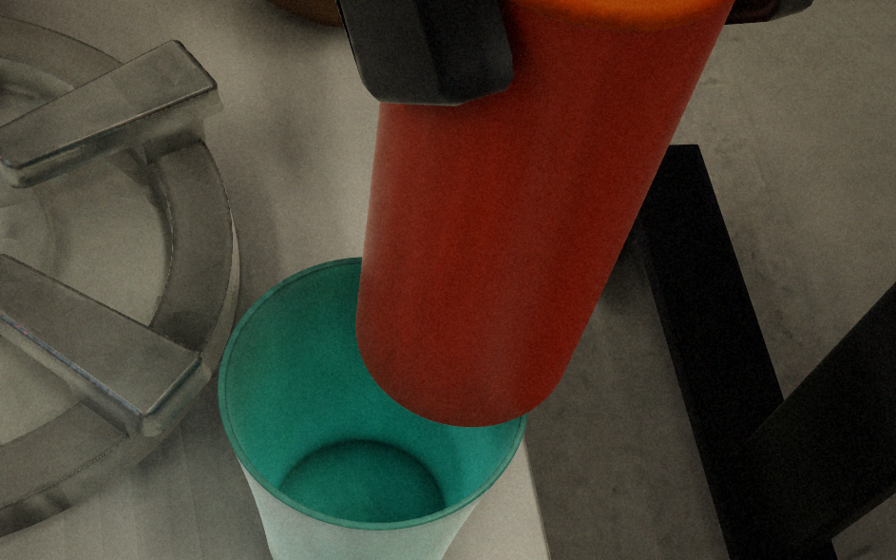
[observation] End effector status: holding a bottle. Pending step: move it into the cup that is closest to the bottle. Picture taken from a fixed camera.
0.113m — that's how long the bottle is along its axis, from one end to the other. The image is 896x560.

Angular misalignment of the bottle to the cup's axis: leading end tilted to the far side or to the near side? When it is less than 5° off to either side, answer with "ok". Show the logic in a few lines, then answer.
Leading end at [464, 333]
50 mm back along its center line: [520, 137]
If it were straight, that would be at [518, 137]
The difference has a component of 0.2 px to the far side
At about 6.17 px/mm, that's 0.2 / 6.17 = 0.0 mm
Its top leans asin(0.0 / 50) = 0° that way
=> ok

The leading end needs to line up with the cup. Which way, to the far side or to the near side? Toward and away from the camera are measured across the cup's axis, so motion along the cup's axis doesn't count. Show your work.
Leading end at [464, 333], cup at [380, 383]
Gap along the axis ≈ 0.4 mm
Pushed straight in, it lands at [464, 334]
Its miss has a component of 66.0 px to the far side
Scale that way ≈ 5.4 px/mm
Offset = 66.0 / 5.4 = 12.2 mm
=> Near side
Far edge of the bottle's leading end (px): [481, 246]
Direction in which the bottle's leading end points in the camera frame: [-0.26, 0.45, 0.86]
